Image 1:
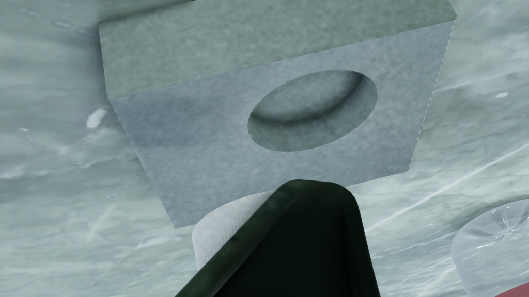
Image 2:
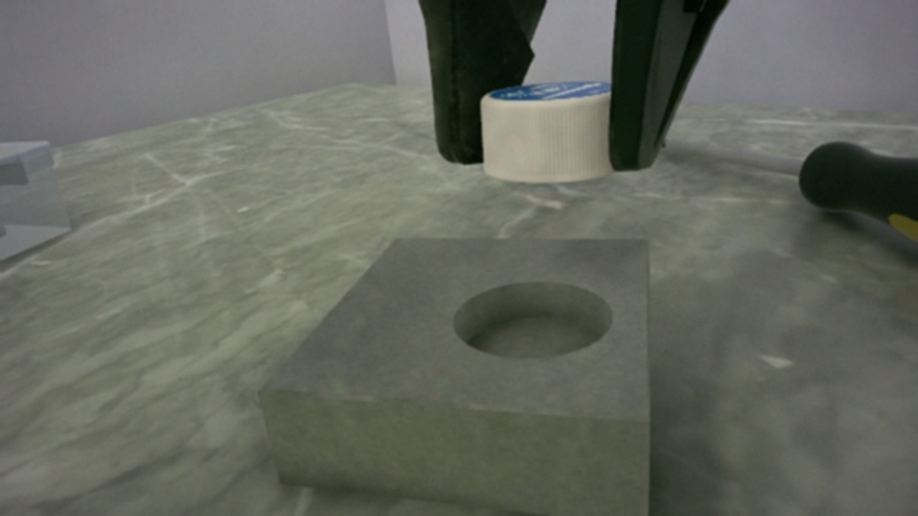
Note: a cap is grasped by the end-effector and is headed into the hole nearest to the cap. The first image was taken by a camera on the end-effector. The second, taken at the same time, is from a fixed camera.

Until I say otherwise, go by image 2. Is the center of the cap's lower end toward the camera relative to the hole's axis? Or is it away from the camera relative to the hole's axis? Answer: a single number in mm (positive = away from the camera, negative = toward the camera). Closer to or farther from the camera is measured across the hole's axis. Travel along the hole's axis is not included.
17
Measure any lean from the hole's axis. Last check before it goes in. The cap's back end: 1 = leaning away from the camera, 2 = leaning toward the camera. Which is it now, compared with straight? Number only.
1
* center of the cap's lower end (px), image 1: (265, 225)
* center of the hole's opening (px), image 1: (313, 114)
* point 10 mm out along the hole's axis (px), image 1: (325, 149)
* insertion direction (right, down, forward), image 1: [-0.24, -0.83, 0.51]
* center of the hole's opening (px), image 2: (531, 316)
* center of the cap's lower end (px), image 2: (556, 164)
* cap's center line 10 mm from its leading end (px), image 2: (555, 115)
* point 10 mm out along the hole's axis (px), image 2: (529, 270)
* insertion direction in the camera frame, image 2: [0.10, 0.92, 0.39]
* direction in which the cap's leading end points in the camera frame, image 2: [0.08, 0.93, 0.35]
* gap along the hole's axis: 26 mm
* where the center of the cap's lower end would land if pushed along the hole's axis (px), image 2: (561, 278)
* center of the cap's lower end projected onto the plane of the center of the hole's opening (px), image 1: (238, 122)
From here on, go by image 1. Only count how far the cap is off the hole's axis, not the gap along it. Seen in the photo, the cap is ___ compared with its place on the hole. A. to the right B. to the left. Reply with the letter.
B
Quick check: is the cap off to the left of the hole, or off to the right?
It's off to the left.
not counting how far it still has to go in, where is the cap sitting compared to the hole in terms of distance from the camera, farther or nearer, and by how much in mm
nearer, 6 mm
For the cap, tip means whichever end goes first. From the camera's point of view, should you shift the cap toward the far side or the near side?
The far side
